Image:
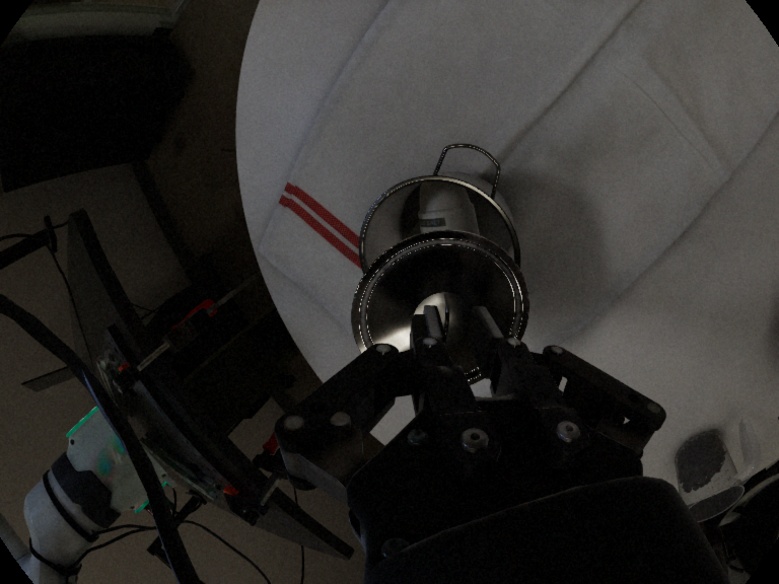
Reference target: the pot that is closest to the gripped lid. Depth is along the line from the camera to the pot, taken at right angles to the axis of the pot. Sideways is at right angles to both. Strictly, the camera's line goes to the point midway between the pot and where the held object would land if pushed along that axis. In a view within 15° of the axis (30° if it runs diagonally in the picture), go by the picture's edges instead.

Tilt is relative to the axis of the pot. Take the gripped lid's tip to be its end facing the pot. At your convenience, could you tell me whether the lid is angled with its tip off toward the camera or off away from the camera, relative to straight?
Away
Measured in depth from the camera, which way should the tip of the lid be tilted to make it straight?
Toward the camera
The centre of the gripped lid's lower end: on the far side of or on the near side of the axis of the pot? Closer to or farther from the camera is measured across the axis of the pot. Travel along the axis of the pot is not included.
Far side
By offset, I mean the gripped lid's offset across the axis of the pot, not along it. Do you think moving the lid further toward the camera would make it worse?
No
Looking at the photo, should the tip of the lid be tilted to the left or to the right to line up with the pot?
To the right.
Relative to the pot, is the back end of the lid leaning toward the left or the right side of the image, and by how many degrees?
Toward the right side, 16.8 degrees
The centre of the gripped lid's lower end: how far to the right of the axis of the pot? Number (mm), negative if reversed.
18.8
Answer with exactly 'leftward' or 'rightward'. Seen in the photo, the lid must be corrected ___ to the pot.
leftward
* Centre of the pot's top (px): [434, 260]
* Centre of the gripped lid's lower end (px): [442, 318]
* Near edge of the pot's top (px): [471, 183]
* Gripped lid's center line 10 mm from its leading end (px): [445, 327]
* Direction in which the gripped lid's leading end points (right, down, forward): [0.02, -0.38, 0.92]
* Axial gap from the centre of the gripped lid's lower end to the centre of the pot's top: 16.5 mm
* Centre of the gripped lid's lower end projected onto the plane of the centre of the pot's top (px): [448, 304]
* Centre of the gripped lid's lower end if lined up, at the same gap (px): [427, 272]
